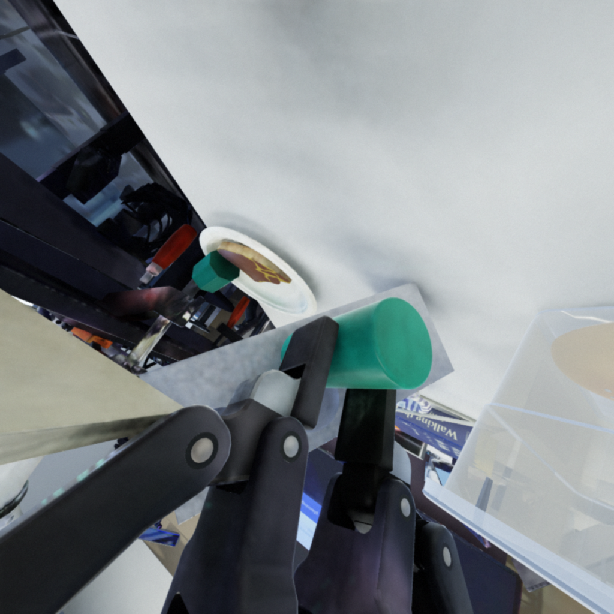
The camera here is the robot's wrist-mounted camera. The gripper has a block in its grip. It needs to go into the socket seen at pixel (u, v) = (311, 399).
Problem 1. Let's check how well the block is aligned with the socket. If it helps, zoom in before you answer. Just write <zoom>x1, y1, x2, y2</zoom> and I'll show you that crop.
<zoom>210, 220, 460, 470</zoom>
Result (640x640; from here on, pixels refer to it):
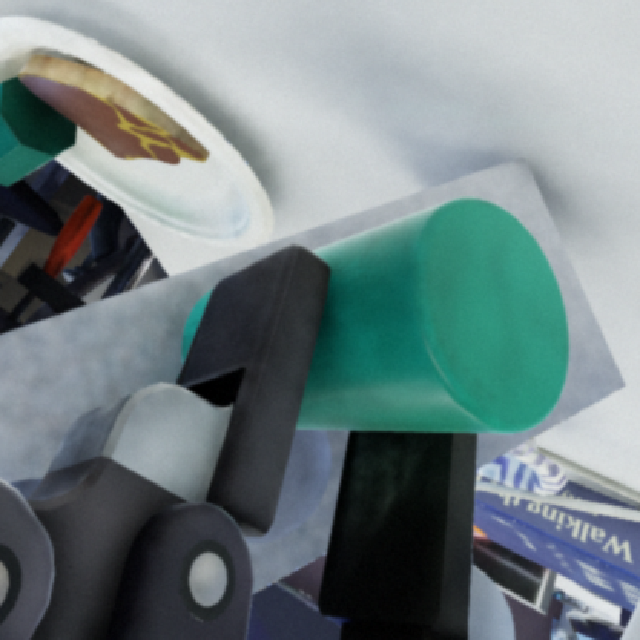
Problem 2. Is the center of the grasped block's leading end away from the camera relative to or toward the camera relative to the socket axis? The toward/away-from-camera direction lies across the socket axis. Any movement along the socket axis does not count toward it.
toward
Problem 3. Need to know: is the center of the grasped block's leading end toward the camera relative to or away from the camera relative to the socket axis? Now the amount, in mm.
toward, 9.9 mm
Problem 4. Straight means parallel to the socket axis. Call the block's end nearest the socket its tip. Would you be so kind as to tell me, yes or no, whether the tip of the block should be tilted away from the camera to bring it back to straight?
Yes
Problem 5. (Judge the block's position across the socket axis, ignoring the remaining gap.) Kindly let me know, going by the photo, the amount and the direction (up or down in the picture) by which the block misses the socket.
Up, 20.2 mm
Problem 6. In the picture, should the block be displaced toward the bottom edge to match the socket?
Yes
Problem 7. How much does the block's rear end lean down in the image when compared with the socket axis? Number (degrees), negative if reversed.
-7
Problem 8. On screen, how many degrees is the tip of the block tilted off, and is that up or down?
7°, down
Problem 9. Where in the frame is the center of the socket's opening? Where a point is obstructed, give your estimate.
[260, 460]
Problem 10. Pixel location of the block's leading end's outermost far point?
[301, 369]
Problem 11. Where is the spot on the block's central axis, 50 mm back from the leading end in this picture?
[436, 320]
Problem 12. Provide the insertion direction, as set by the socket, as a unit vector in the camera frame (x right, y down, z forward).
[-0.27, 0.23, 0.93]
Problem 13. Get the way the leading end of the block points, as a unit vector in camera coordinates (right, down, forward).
[-0.54, 0.26, 0.80]
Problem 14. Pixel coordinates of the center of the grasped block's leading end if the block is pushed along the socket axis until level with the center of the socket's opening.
[236, 352]
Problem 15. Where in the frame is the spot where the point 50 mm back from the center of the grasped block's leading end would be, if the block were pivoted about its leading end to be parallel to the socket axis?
[350, 342]
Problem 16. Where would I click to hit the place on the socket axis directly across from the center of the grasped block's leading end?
[270, 464]
